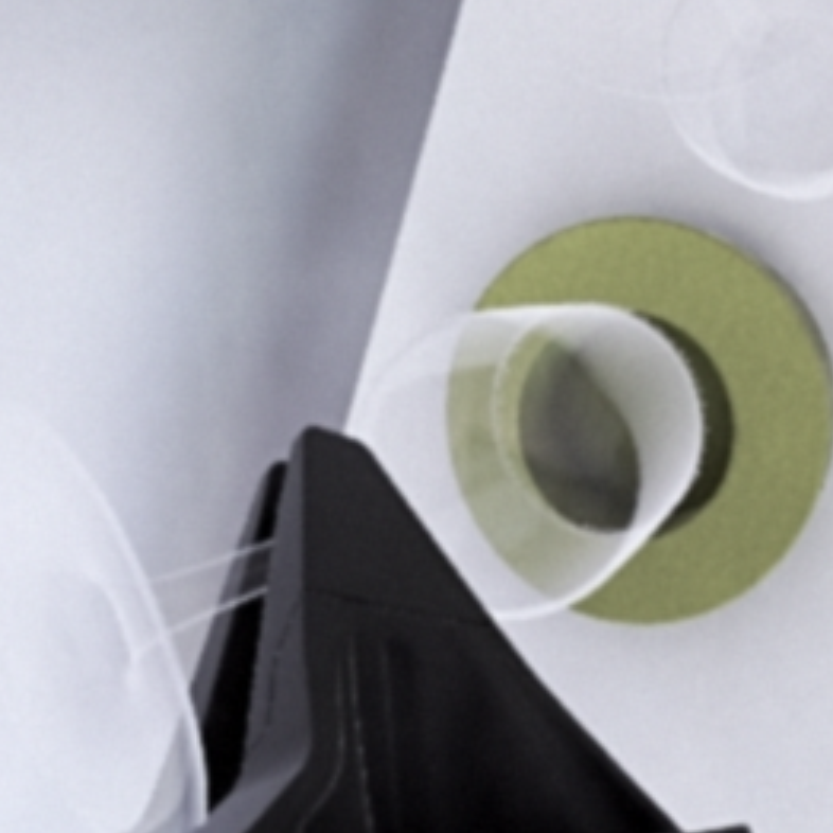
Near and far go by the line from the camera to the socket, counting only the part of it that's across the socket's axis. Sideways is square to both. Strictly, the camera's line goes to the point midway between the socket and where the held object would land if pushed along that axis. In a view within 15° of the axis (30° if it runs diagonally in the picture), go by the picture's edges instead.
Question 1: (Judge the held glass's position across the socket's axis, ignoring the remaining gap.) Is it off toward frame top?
Yes
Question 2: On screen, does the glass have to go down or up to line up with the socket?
Down
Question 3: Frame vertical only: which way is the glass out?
Toward the top
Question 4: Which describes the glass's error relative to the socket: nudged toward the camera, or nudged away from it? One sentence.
It's nudged toward the camera.
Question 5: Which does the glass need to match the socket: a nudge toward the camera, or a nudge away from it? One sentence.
It needs a nudge away from the camera.
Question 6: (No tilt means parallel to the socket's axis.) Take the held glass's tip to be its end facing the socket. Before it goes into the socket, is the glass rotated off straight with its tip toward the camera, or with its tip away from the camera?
It's rotated with its tip toward the camera.
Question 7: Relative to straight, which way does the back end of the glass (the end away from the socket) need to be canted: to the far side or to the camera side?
Camera side
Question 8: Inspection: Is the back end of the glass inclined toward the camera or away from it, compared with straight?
The back end is inclined 5° away from the camera.
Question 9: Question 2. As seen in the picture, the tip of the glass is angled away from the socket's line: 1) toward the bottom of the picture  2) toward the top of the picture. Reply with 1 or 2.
2
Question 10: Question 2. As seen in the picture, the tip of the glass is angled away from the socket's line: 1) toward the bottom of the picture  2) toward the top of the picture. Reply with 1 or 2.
2
